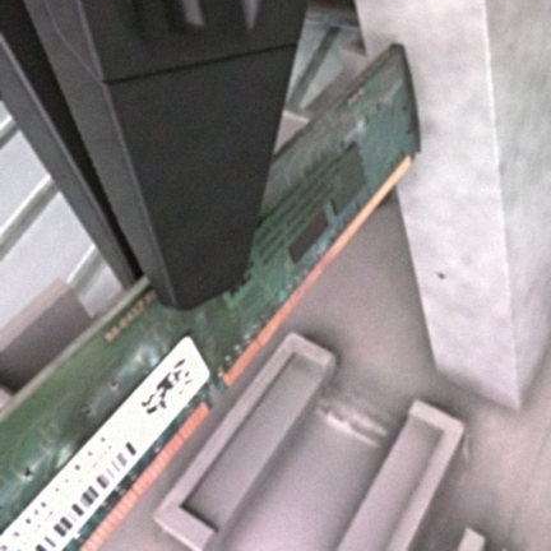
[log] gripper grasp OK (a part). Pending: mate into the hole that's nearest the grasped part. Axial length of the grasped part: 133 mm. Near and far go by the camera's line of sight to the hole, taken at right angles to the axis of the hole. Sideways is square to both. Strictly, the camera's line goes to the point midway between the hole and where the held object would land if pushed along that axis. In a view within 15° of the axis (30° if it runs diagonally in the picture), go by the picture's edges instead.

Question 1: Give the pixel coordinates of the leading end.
(405, 102)
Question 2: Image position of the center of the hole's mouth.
(409, 101)
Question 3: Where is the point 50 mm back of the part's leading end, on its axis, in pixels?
(237, 284)
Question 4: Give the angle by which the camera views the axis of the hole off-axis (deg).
52.2 deg
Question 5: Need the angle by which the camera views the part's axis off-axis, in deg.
51.9 deg
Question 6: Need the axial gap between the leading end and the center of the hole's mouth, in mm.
2.5 mm
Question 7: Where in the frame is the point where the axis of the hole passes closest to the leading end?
(403, 108)
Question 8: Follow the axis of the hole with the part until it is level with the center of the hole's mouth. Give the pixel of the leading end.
(411, 95)
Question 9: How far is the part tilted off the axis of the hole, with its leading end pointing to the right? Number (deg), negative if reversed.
+1.8
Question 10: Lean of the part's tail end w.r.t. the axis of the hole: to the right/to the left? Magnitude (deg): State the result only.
left, 1.8 deg
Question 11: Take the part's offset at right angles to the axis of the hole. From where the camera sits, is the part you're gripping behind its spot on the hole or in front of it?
In front
